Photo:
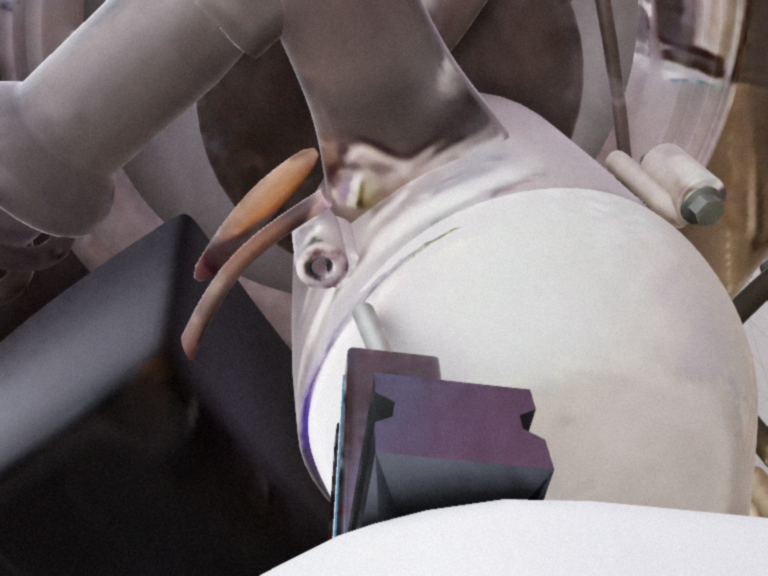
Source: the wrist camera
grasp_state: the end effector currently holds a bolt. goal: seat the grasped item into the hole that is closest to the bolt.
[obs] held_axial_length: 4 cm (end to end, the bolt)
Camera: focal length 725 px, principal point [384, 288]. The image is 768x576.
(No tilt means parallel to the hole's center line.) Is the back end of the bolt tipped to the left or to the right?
right
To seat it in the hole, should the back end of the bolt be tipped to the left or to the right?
left
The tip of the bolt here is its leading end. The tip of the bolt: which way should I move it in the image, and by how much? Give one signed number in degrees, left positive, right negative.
-6.8°
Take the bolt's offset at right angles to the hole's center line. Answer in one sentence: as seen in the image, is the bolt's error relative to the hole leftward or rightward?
Its error is rightward.
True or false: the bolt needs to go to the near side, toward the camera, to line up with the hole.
True
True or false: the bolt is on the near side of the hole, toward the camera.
False
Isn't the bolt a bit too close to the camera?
No
